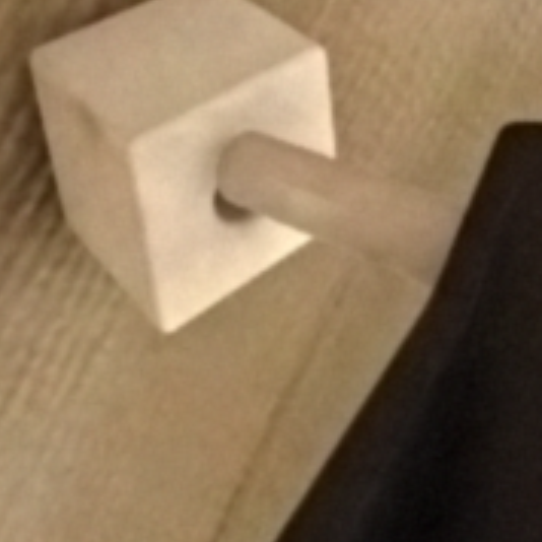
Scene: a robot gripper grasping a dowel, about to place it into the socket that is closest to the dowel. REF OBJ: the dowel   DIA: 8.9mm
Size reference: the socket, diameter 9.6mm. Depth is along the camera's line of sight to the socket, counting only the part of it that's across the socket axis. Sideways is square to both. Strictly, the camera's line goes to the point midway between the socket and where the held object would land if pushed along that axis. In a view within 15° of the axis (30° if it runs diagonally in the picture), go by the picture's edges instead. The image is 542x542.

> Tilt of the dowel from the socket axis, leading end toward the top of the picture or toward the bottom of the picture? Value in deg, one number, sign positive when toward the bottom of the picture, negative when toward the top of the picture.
+12.9

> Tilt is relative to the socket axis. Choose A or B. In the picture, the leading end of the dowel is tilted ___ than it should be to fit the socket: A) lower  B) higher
A

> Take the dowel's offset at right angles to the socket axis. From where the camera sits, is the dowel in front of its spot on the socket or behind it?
in front

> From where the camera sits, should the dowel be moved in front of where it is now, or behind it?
behind

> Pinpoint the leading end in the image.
(242, 165)

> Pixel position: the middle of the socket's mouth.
(250, 190)

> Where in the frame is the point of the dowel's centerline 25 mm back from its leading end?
(400, 226)

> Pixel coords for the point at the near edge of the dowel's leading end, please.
(222, 148)

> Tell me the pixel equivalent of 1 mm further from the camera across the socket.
5.2

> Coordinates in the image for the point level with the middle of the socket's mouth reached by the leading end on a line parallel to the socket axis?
(236, 160)

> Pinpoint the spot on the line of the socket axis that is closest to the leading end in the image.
(256, 195)
